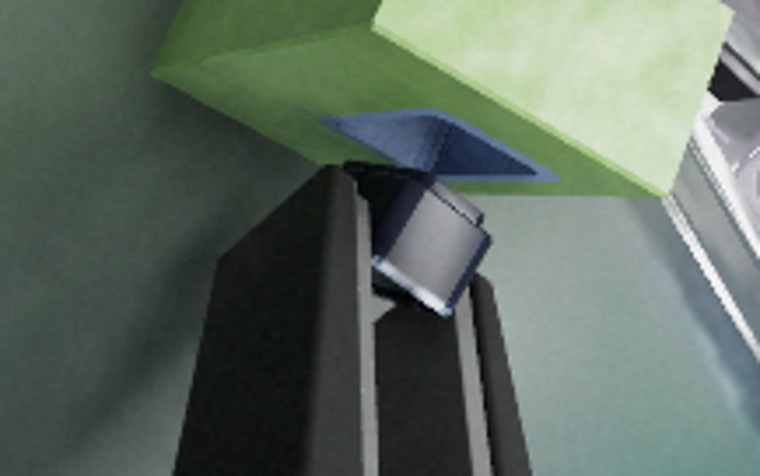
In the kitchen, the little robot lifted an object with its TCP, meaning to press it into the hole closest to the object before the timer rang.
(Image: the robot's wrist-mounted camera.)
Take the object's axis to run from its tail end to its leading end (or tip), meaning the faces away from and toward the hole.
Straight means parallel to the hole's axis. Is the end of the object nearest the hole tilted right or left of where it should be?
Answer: right
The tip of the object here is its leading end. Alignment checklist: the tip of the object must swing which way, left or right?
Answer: left
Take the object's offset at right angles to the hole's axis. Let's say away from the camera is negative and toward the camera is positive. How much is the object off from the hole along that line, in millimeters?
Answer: -6.2 mm
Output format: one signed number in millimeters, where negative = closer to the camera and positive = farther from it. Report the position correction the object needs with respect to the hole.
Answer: -6.2
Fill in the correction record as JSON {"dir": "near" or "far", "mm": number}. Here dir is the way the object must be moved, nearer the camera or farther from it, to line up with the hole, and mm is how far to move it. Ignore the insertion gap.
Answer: {"dir": "near", "mm": 6.2}
